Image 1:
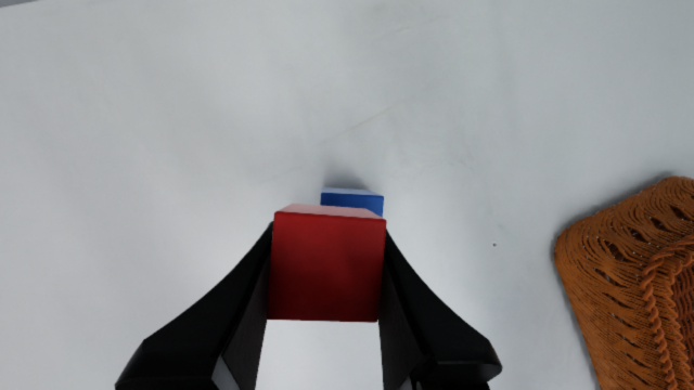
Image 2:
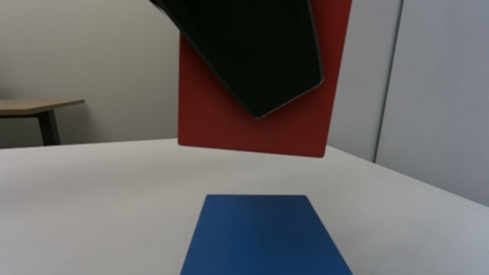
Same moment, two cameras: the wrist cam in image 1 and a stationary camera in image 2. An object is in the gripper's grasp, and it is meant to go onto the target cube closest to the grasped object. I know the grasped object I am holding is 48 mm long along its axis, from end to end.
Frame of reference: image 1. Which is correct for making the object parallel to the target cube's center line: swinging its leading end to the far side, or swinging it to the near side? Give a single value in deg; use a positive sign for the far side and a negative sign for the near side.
-4
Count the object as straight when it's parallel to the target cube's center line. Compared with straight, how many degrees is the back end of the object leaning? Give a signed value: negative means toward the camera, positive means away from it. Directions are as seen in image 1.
-4°
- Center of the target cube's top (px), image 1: (351, 225)
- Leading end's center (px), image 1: (326, 241)
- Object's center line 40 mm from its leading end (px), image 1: (327, 262)
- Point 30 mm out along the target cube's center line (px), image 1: (356, 237)
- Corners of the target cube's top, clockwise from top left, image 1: (320, 192), (384, 195), (379, 256), (317, 255)
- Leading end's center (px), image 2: (249, 136)
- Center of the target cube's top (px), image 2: (261, 226)
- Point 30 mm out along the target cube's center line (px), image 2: (264, 147)
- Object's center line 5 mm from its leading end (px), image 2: (251, 124)
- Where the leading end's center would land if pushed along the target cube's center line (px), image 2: (248, 199)
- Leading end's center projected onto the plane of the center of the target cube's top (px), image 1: (326, 229)
